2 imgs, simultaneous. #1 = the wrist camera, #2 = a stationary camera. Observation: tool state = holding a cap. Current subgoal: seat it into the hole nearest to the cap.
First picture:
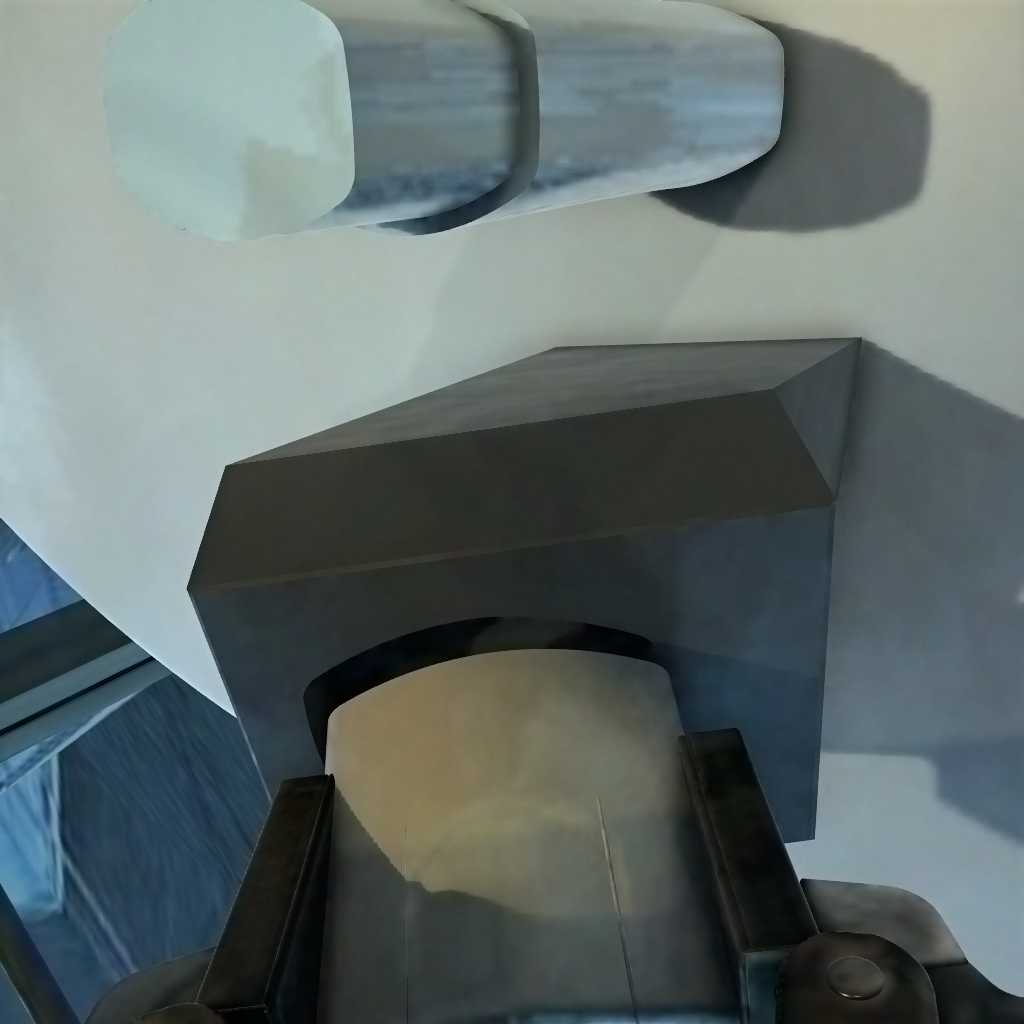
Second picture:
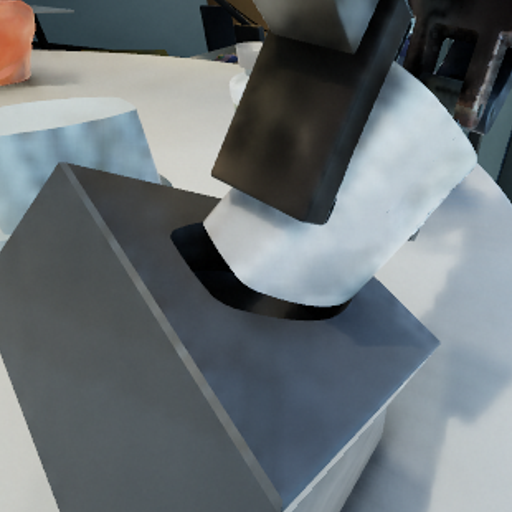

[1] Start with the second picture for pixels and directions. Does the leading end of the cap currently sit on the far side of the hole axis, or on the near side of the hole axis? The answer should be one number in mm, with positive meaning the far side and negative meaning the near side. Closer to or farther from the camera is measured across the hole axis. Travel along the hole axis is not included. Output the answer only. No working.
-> 1.7
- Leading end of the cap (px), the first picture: (504, 729)
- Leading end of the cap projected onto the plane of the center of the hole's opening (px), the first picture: (502, 712)
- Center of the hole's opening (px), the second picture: (283, 266)
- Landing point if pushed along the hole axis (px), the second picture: (289, 267)
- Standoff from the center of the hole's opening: 3.0 mm
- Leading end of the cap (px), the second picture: (296, 257)
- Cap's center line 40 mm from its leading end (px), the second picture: (411, 130)
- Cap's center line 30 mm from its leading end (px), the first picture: (521, 943)
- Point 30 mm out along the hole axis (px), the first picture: (498, 908)
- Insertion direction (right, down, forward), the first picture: [-0.06, -0.56, 0.83]
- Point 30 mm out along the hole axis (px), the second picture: (361, 165)
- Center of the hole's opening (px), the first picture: (487, 713)
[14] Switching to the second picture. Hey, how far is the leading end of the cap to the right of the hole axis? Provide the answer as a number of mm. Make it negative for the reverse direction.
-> 1.2
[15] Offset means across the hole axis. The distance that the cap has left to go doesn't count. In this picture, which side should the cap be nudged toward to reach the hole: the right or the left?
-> It should be nudged toward the left.
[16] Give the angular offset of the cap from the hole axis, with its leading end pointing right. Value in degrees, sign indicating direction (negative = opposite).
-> -4
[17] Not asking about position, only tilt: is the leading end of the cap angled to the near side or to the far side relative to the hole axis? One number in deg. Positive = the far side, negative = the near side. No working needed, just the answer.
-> 2
